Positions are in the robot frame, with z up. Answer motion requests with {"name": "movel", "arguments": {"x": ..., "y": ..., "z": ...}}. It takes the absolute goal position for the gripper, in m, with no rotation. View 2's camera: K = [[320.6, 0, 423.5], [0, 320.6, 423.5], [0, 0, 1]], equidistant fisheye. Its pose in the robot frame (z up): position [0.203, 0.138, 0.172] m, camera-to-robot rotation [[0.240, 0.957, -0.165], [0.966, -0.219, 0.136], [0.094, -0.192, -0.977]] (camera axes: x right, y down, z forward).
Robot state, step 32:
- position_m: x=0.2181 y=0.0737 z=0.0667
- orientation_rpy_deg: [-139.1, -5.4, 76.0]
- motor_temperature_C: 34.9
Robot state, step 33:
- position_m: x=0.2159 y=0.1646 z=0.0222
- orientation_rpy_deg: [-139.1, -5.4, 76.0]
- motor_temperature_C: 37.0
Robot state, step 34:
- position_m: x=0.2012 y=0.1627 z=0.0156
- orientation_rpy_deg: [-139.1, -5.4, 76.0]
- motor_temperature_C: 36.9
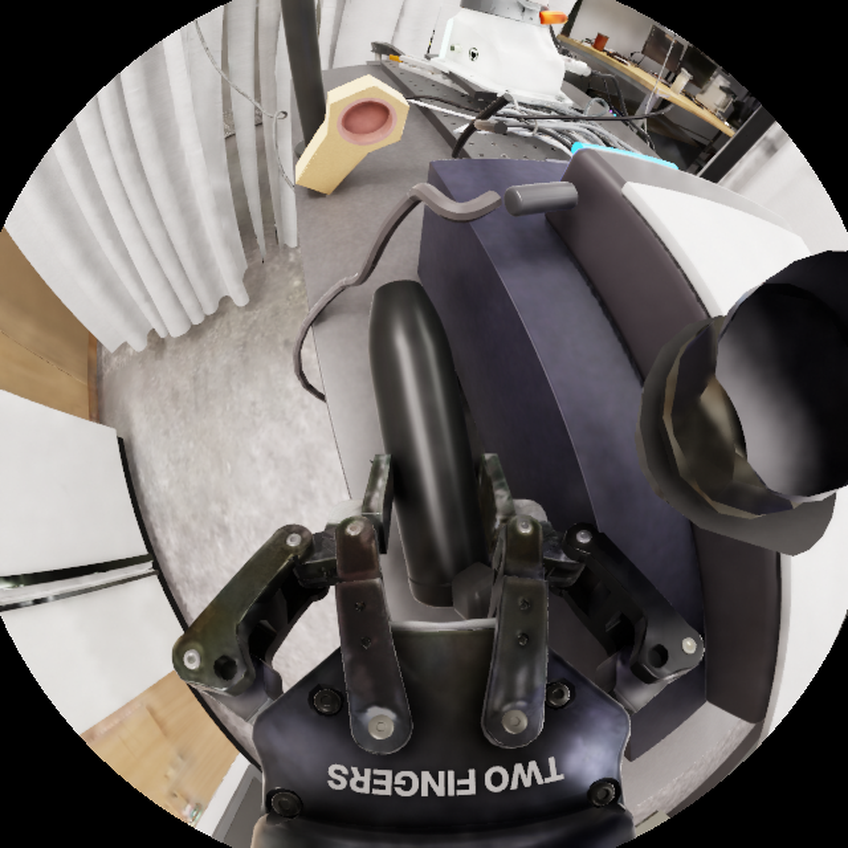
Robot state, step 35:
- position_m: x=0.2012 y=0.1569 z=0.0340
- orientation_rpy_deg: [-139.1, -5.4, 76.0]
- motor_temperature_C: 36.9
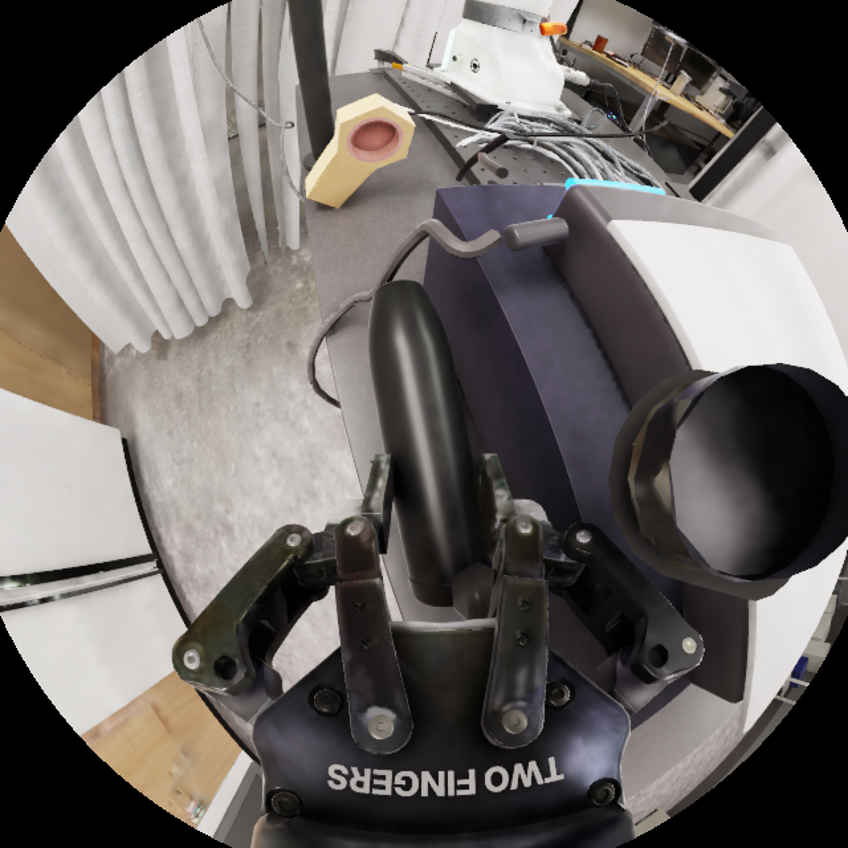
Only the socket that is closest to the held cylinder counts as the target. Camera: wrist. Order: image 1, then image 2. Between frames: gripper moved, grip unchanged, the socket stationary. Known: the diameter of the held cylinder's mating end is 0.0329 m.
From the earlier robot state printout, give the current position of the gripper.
x=0.2012 y=0.1569 z=0.0340
